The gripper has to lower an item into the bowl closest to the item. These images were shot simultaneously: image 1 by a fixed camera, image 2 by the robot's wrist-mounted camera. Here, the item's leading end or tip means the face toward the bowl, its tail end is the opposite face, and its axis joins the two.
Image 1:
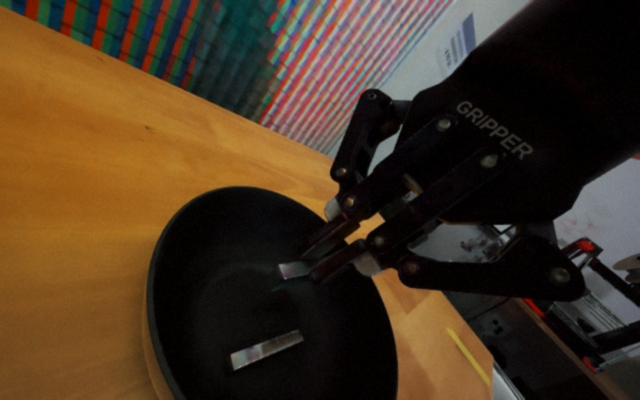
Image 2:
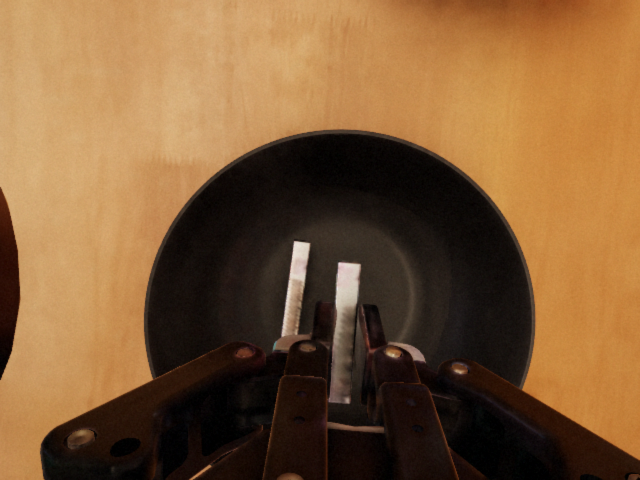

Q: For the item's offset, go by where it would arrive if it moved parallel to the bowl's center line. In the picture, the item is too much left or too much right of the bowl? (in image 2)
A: Too much right
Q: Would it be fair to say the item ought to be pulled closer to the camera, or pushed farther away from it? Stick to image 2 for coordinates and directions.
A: pushed
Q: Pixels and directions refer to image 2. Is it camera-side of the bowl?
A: Yes.
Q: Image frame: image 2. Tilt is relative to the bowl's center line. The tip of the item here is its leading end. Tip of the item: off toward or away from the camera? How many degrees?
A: Away, 4.3°
